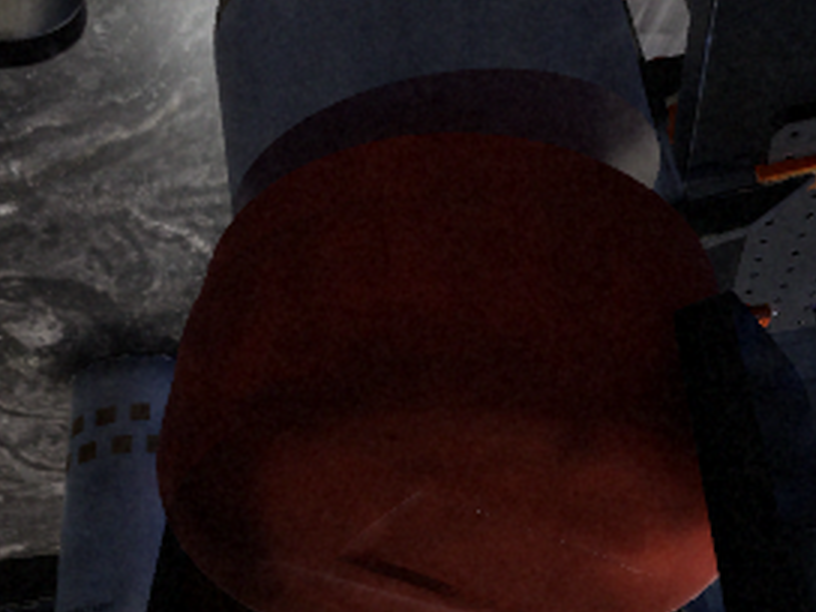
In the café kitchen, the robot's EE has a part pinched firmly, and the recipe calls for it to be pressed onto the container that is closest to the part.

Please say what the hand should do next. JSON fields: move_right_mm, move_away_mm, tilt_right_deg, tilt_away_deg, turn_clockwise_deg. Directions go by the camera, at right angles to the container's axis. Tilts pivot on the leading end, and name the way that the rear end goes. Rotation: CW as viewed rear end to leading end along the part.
{"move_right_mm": 1.3, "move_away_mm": 0.3, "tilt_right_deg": 8, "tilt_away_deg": 15, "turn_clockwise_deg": 0}
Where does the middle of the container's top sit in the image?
[450, 207]
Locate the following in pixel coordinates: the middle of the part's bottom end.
[460, 321]
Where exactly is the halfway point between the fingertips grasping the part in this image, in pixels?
[461, 384]
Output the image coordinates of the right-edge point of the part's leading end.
[717, 308]
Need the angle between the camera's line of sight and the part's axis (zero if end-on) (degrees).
51
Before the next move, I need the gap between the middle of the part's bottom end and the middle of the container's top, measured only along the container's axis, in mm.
19.1
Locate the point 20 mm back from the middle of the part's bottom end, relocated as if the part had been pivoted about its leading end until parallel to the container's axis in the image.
[482, 461]
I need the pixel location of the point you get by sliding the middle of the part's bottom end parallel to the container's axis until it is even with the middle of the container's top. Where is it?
[441, 207]
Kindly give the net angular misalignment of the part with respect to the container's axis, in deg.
17
